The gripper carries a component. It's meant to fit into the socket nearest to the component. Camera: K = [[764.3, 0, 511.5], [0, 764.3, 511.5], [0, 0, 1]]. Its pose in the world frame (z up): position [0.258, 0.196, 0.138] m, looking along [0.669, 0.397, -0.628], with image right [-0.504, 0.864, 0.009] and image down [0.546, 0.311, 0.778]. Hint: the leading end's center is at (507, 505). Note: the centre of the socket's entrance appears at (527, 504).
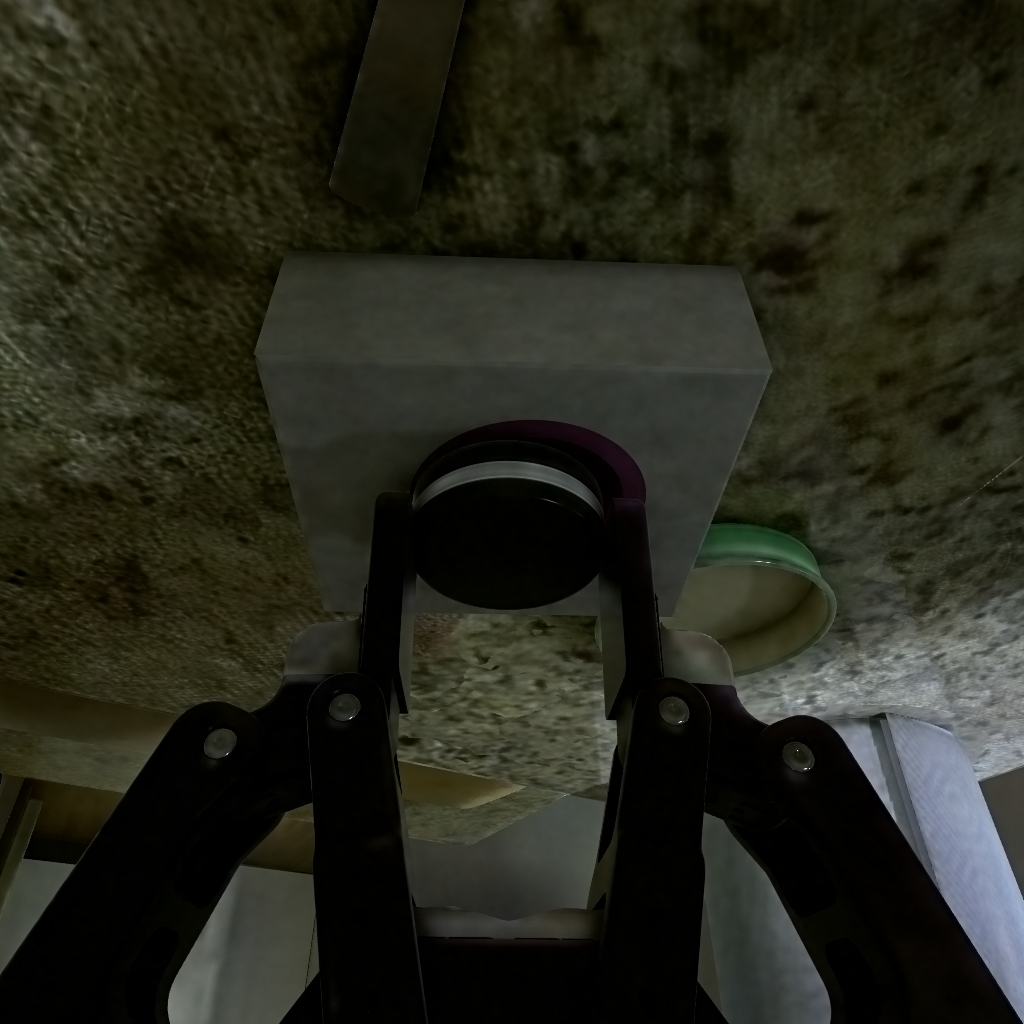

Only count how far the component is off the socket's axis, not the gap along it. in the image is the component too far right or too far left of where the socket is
too far left

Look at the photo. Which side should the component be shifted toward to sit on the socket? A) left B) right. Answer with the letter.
B

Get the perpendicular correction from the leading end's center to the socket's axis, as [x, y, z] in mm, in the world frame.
[0.2, 5.2, 0.0]

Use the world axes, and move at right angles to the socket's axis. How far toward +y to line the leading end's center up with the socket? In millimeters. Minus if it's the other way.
+5

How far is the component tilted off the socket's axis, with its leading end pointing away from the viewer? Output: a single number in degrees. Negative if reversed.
+1

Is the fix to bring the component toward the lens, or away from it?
Away from the lens, 3 mm.
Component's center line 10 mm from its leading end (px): (507, 542)
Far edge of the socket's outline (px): (527, 559)
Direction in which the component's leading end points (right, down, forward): [0.00, -0.77, 0.64]
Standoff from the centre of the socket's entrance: 2 mm
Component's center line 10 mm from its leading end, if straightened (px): (507, 543)
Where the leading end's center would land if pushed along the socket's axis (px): (507, 496)
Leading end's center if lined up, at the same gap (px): (527, 513)
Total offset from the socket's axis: 5 mm
